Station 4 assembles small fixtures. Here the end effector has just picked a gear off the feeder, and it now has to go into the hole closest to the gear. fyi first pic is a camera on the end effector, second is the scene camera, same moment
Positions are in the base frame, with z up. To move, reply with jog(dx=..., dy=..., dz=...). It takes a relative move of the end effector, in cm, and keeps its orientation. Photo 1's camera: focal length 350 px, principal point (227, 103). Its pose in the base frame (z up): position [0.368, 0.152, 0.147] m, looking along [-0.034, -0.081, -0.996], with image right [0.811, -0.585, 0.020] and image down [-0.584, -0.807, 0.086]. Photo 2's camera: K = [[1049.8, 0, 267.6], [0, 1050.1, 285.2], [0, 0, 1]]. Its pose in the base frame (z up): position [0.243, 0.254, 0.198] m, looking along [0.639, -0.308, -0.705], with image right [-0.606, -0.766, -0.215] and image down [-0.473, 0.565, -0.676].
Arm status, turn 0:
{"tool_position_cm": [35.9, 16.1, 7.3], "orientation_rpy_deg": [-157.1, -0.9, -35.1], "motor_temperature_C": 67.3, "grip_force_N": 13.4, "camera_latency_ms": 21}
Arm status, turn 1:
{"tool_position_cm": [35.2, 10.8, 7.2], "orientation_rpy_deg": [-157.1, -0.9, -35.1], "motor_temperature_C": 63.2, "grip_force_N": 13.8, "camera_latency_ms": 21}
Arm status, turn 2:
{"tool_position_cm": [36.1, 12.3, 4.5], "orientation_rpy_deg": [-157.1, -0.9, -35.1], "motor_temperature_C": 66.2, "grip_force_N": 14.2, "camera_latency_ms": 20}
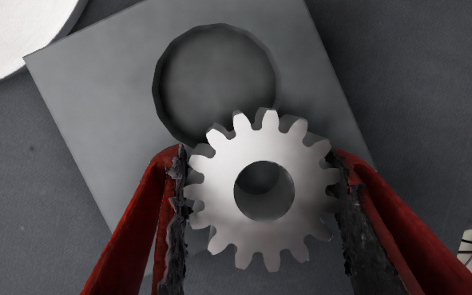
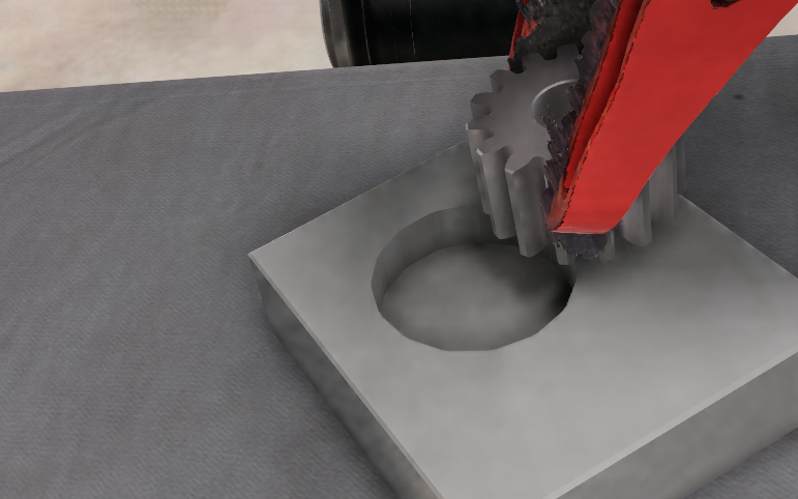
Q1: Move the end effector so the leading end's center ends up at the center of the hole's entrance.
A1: jog(dx=0.5, dy=2.9, dz=-0.5)
